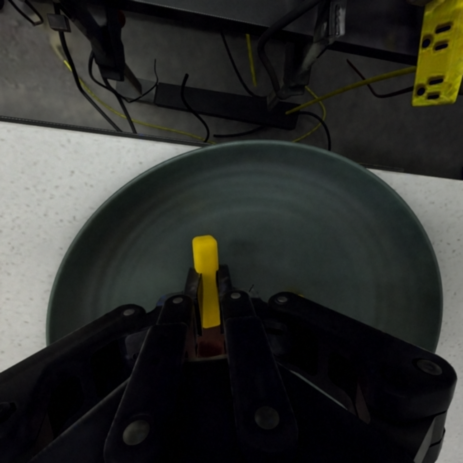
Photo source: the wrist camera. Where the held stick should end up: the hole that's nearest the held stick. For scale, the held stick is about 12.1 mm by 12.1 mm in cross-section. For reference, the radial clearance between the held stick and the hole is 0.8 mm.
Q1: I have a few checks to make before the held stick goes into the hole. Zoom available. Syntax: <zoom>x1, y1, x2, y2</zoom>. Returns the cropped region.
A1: <zoom>120, 250, 250, 380</zoom>
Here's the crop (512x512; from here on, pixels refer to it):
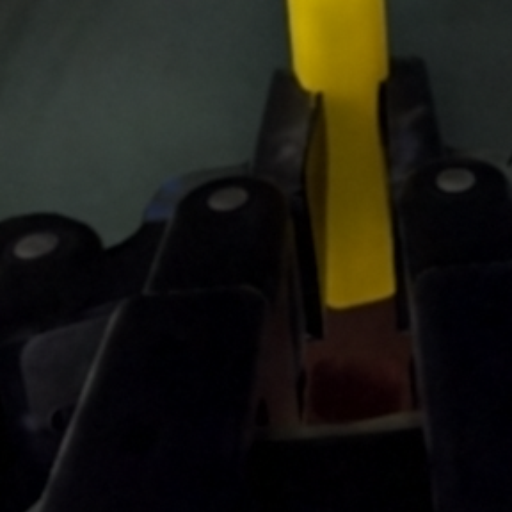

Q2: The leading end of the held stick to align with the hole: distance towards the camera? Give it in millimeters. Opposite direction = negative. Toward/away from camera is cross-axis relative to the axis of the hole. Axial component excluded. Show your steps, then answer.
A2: Leading end at x=356, y=287, hole at x=357, y=387
Gap along the axis ≈ 13.1 mm
Pushed straight in, it lands at x=353, y=363
Its miss has a component of 23.2 px farther from the camera
Scale that way ≈ 4.38 px/mm
Offset = 23.2 / 4.38 = 5.3 mm
=> 5.3

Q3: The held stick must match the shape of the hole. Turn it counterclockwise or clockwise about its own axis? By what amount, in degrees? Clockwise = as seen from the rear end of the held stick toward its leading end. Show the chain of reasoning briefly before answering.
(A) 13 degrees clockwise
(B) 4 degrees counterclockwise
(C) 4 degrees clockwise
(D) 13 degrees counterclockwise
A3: Across its leading end, its midline runs from x=319, y=295 to x=392, y=279
Matched to the hole, that would run from x=318, y=291 to x=393, y=284
So it's rolled about 13° counterclockwise
=> A

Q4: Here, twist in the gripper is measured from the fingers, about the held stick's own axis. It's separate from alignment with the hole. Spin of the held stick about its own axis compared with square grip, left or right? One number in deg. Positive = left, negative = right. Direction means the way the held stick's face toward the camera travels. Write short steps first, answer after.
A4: Across its leading end, its midline runs from x=319, y=295 to x=392, y=279
Square in the fingers, that would run from x=318, y=290 to x=393, y=284
So it's rolled about 13° right
=> -13

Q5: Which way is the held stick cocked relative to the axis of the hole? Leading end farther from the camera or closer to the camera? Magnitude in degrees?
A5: Farther, 2 degrees

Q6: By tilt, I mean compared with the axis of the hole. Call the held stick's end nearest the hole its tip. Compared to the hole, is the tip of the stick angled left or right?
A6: Right.

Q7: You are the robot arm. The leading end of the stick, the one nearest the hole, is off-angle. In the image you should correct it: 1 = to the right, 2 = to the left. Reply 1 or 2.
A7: 2

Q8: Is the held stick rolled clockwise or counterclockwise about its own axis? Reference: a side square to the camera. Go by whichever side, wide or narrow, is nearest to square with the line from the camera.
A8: Counterclockwise
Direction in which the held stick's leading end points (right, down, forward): [0.04, 0.96, 0.26]
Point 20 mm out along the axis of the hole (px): x=362, y=266
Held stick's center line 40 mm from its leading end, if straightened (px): x=367, y=35
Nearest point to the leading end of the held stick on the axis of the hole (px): x=360, y=308
